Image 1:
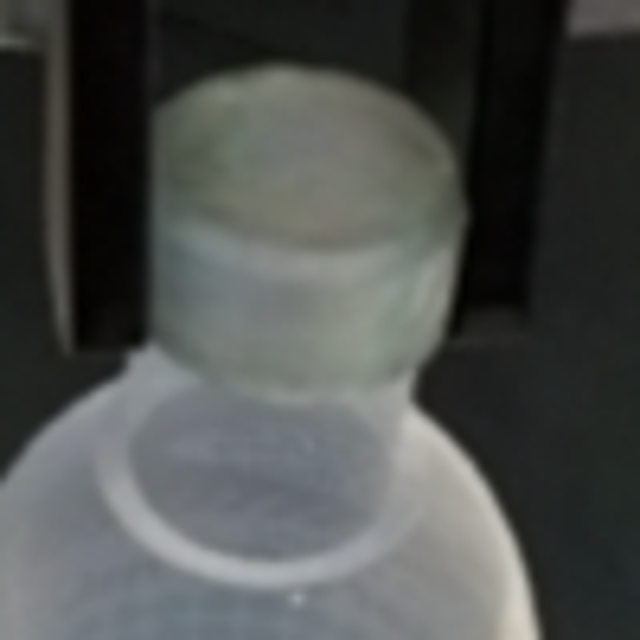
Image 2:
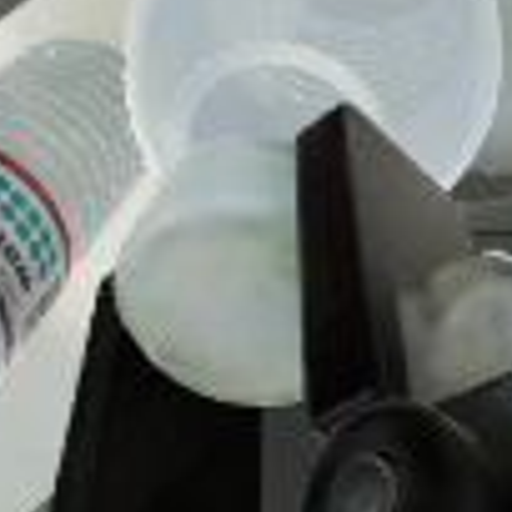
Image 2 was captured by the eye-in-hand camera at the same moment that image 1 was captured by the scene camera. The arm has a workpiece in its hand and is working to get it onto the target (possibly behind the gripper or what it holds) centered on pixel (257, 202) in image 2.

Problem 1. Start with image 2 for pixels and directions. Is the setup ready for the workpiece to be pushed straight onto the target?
Not yet. Move the workpiece 2.3 mm left and 3.1 mm towards the camera. Then slide it straight on.
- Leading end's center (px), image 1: (288, 288)
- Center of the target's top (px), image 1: (274, 340)
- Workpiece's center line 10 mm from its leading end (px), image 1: (299, 195)
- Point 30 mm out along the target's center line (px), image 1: (306, 43)
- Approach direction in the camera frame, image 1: [-0.06, 0.71, 0.70]
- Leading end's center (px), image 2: (263, 241)
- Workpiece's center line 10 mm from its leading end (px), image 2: (245, 291)
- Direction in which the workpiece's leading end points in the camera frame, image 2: [0.15, -0.48, 0.86]
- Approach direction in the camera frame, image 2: [0.15, -0.47, 0.87]
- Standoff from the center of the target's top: 2.6 mm
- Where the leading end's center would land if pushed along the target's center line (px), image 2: (267, 230)
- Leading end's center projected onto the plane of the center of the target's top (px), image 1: (285, 310)
